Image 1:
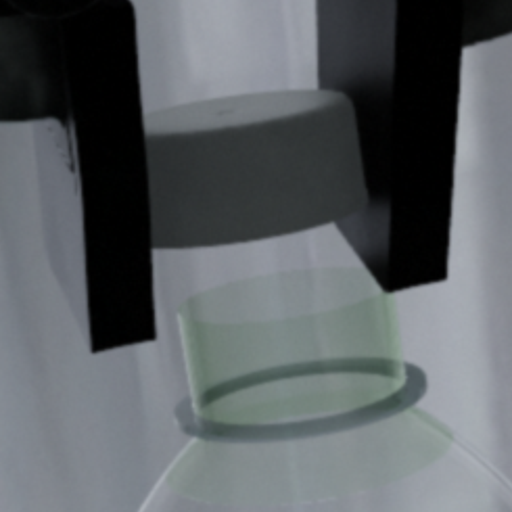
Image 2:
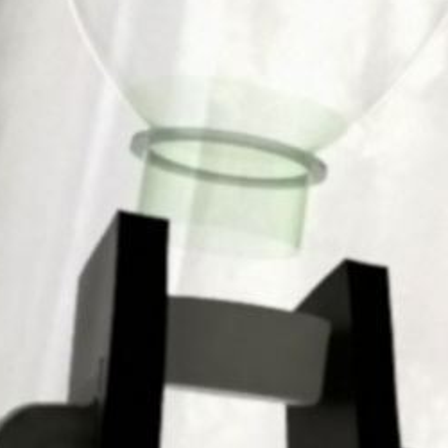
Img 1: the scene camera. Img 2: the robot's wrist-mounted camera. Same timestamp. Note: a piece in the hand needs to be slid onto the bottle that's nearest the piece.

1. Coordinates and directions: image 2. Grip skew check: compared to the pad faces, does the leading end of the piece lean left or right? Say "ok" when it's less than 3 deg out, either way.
ok
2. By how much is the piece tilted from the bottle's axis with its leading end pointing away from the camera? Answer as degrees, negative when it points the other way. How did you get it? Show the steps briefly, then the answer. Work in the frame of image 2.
If it were straight, the piece would be seen about 85° from end-on
It's seen about 84° from end-on
Its back end leans 85 - 84 = 1° towards the camera, so its leading end points away from the camera
=> 1
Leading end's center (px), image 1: (241, 216)
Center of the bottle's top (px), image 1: (299, 390)
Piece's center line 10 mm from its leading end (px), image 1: (227, 123)
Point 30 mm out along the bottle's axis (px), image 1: (259, 119)
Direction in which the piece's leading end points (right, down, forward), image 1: [0.14, 0.94, 0.32]
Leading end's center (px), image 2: (232, 312)
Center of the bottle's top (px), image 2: (228, 166)
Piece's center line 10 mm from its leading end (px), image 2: (222, 384)
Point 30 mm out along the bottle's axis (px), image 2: (195, 378)
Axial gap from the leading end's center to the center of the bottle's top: 20.4 mm
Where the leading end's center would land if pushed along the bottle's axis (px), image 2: (253, 171)
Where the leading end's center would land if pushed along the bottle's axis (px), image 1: (269, 398)
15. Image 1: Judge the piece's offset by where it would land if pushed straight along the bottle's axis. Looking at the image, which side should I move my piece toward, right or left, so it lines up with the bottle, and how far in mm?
Right, 3.4 mm
